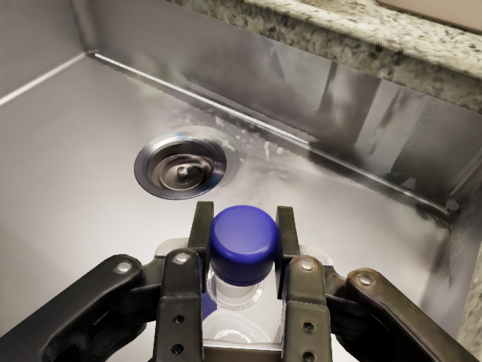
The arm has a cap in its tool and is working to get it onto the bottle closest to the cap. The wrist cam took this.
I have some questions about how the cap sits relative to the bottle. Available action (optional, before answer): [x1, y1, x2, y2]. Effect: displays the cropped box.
[190, 170, 300, 280]
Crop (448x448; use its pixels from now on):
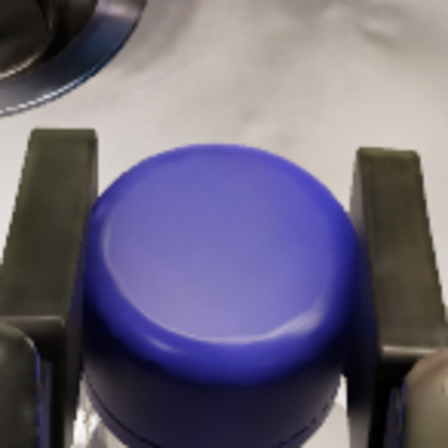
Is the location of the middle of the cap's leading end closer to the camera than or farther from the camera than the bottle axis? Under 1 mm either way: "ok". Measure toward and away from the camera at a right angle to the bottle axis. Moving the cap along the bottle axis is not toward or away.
ok
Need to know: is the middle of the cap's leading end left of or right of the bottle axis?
right
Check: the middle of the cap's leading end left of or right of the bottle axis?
right
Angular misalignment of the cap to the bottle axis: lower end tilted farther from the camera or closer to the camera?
closer
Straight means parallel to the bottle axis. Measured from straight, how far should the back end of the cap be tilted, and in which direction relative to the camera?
3°, toward the camera
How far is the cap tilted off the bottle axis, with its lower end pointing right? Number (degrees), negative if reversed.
-1
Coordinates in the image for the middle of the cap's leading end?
(211, 355)
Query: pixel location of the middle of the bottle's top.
(189, 378)
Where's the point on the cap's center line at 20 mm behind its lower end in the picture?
(220, 254)
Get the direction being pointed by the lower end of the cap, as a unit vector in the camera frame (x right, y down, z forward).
[-0.05, 0.68, 0.73]
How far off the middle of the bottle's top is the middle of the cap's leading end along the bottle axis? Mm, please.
6.6 mm
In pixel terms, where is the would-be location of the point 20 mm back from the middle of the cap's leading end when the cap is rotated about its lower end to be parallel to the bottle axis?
(217, 264)
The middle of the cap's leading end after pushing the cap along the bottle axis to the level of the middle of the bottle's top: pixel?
(209, 381)
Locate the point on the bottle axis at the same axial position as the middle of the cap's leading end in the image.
(190, 352)
